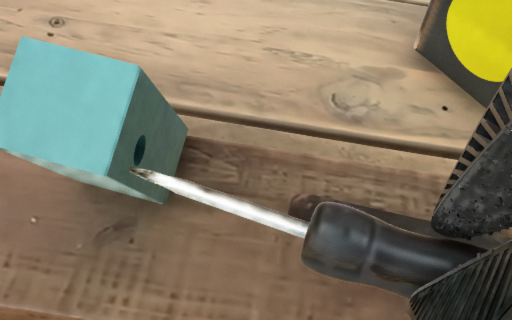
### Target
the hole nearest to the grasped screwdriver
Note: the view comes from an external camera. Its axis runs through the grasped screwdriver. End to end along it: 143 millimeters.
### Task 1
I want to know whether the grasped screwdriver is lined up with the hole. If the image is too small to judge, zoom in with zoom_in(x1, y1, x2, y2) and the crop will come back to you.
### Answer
zoom_in(70, 100, 220, 250)
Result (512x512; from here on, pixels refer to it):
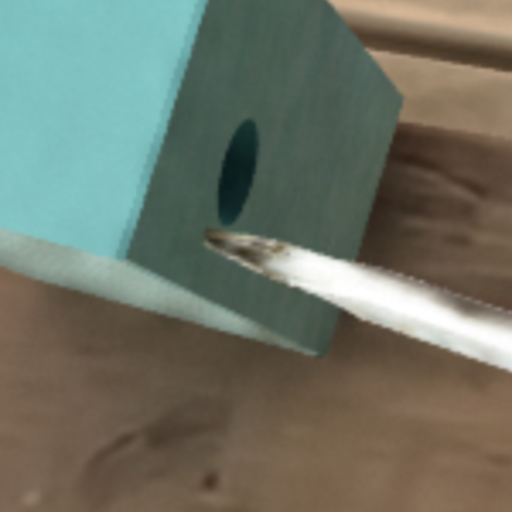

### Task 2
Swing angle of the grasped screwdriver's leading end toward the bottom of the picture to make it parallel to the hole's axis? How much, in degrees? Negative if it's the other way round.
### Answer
4

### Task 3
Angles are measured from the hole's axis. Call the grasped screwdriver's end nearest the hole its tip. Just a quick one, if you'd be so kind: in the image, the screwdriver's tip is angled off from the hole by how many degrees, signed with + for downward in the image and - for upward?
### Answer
-4°

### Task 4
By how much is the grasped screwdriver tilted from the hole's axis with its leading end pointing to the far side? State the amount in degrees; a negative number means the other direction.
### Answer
4

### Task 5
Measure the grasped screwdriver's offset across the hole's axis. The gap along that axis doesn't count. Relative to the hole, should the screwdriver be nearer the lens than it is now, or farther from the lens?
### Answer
Farther

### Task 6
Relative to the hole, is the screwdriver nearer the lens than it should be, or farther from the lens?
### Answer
Nearer
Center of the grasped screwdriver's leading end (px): (204, 236)
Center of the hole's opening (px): (238, 173)
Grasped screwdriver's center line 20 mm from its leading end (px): (429, 315)
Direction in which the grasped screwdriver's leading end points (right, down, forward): [-0.93, -0.31, 0.18]
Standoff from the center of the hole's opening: 0.8 mm
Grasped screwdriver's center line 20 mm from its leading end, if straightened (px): (437, 299)
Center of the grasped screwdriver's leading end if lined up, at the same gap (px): (247, 175)
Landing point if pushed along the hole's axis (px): (195, 233)
